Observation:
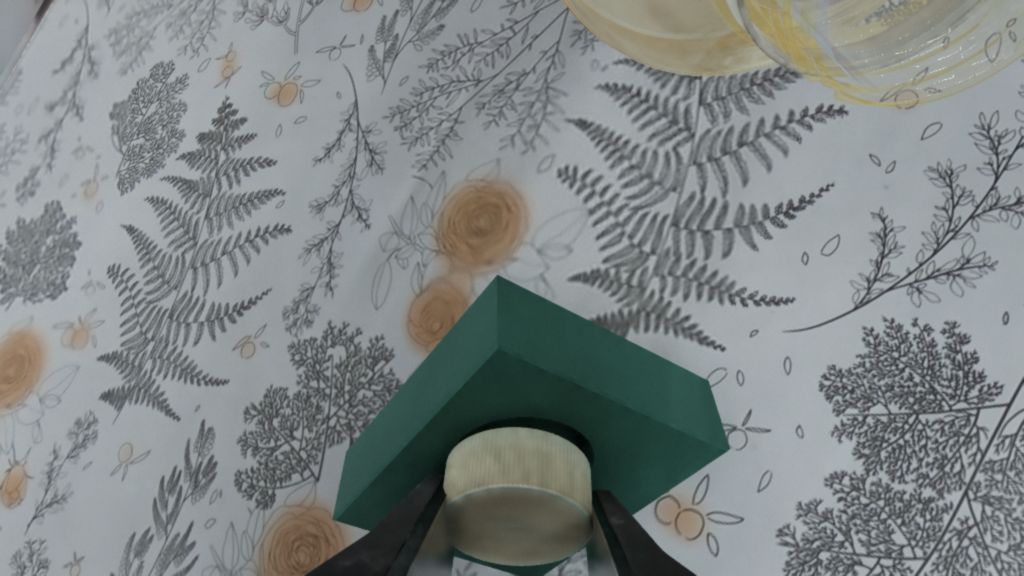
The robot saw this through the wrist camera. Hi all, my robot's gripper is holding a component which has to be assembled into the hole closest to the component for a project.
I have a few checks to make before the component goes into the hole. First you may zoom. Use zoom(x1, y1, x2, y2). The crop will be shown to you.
zoom(360, 256, 680, 576)
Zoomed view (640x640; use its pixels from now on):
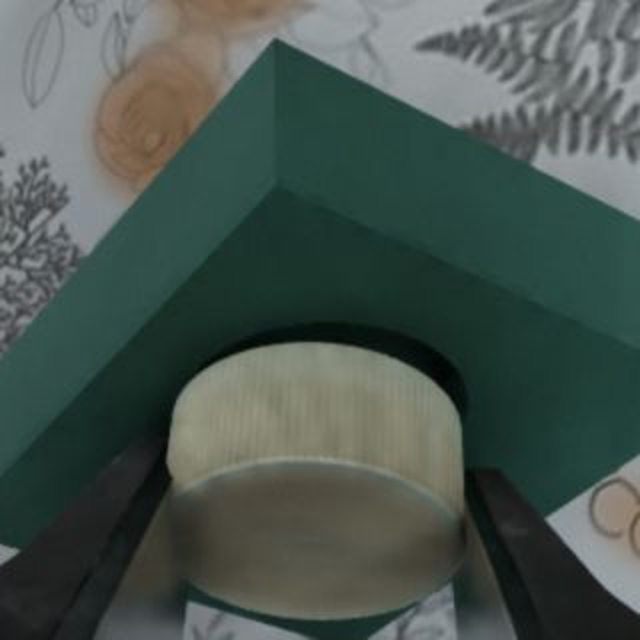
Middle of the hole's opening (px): (325,411)
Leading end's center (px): (316,430)
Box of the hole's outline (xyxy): [181, 322, 467, 489]
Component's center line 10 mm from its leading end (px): (312,517)
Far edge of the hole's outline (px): (327,489)
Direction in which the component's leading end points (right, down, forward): [0.05, -0.65, 0.76]
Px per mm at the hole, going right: 9.2
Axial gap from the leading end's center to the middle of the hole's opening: 0.004 m
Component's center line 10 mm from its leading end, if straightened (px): (318,517)
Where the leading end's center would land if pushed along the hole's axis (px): (315,401)
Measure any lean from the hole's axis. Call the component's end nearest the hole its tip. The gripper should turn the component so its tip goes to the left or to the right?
So the tip goes to the left.
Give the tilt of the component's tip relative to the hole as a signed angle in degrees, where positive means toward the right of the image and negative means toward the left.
+4°
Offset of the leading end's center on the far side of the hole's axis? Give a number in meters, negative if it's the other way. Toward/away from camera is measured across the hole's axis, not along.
-0.002
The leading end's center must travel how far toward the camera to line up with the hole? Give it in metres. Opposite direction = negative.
-0.002
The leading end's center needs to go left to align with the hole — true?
No
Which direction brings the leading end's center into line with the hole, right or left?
Right
